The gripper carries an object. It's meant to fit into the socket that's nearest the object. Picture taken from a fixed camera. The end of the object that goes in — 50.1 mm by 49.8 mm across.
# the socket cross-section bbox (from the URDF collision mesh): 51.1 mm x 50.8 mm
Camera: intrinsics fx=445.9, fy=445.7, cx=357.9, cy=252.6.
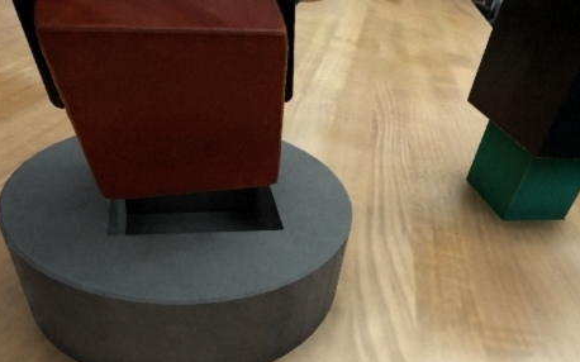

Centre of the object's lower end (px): (186, 137)
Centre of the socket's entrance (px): (196, 187)
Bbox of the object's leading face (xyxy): [100, 87, 278, 203]
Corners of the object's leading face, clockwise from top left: (100, 90), (250, 87), (278, 186), (102, 203)
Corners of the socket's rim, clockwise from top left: (117, 149), (259, 153), (284, 229), (105, 236)
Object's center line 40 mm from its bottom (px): (169, 15)
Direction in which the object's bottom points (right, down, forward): [-0.20, 0.56, 0.80]
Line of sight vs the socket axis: 58.0°
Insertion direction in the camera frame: [-0.19, 0.77, 0.61]
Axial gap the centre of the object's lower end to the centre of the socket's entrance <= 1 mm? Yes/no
No
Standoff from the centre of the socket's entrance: 16 mm
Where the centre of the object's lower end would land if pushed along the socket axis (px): (188, 180)
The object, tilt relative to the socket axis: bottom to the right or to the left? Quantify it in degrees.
Right, 4.1°
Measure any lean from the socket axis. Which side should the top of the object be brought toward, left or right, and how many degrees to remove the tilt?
Right, 4.1°
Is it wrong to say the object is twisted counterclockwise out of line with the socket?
No
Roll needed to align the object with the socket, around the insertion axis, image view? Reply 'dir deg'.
cw 2.5
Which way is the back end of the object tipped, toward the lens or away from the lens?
Toward the lens
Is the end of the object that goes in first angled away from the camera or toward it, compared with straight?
away
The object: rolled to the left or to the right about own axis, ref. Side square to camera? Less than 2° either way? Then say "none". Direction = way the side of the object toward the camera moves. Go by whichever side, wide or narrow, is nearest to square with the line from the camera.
none
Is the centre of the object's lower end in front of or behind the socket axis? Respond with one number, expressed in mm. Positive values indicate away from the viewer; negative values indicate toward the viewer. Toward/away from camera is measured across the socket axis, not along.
4
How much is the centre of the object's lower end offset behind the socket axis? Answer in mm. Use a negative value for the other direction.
4
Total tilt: 16.2°
